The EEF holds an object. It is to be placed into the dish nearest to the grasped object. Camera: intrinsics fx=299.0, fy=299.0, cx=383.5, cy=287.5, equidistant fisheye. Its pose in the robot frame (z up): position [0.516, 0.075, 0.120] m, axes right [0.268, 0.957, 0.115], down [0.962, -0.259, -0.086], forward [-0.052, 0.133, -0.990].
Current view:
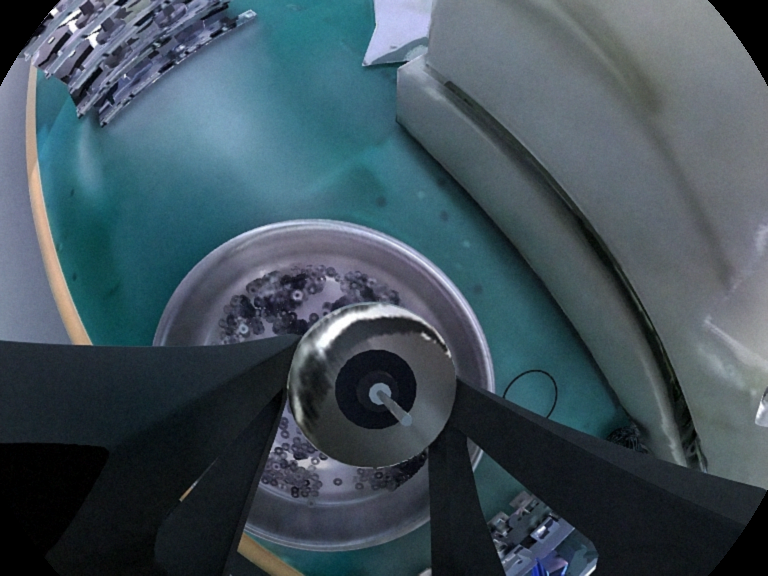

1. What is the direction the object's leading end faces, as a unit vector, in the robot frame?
[0.07, -0.09, -0.99]

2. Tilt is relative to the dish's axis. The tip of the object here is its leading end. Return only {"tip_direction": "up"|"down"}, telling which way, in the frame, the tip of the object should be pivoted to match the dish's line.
{"tip_direction": "up"}

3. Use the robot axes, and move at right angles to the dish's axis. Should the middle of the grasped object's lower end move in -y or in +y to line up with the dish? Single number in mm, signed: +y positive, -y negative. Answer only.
-22.5

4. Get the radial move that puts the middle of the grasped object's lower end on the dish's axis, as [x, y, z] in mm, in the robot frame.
[11.5, -22.5, 0.0]

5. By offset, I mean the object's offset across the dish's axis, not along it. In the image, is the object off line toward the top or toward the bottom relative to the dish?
Toward the top

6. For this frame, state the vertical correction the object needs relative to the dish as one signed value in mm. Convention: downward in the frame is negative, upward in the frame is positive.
-17.2 mm

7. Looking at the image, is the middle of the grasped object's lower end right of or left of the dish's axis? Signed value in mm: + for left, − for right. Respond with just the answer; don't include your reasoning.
-18.6

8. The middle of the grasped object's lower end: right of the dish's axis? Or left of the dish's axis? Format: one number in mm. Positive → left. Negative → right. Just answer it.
-18.6

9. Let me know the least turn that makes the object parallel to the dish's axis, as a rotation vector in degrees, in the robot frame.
[5, 4, 0]

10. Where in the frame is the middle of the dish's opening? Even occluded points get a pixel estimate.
[311, 413]

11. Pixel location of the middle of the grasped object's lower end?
[373, 386]

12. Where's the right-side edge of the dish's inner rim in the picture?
[486, 404]

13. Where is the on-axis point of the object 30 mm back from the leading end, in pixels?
[404, 417]

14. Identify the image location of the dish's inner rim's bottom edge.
[323, 546]

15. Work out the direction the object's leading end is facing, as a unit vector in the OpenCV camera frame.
[-0.18, 0.18, 0.97]

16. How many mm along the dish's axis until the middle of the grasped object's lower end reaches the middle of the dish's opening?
29.8 mm

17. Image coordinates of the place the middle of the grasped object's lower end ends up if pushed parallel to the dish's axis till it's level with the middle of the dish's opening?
[365, 365]
